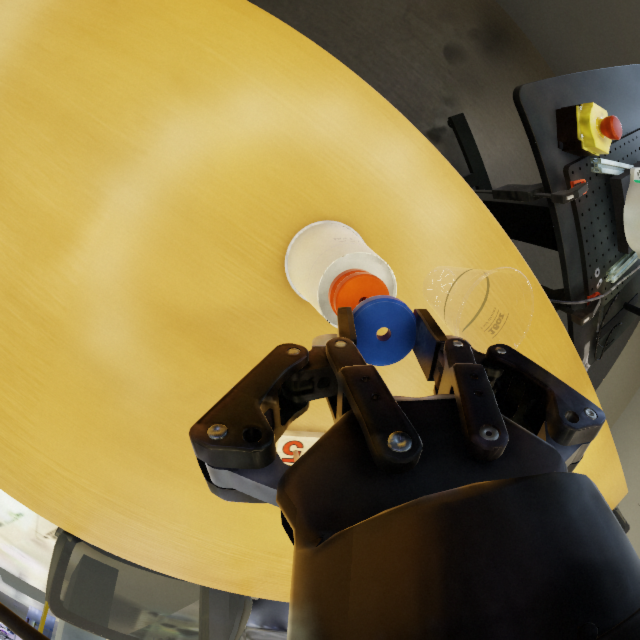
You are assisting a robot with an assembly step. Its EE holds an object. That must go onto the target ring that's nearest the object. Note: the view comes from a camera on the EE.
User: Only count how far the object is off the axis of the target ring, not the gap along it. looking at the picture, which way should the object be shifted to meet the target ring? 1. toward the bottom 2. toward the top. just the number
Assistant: 2
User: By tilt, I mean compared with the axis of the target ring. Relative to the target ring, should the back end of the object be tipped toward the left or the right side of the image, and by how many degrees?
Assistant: Toward the right side, 11 degrees
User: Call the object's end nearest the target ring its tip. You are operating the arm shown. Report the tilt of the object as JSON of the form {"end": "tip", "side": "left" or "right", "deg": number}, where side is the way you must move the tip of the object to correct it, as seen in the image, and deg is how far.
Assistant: {"end": "tip", "side": "left", "deg": 11}
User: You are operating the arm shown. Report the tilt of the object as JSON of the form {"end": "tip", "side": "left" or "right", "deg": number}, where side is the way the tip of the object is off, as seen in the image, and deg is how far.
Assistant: {"end": "tip", "side": "right", "deg": 11}
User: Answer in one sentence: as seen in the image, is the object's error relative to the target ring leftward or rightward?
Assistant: Its error is leftward.
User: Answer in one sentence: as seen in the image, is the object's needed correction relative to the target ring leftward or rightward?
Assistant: Its needed correction is rightward.
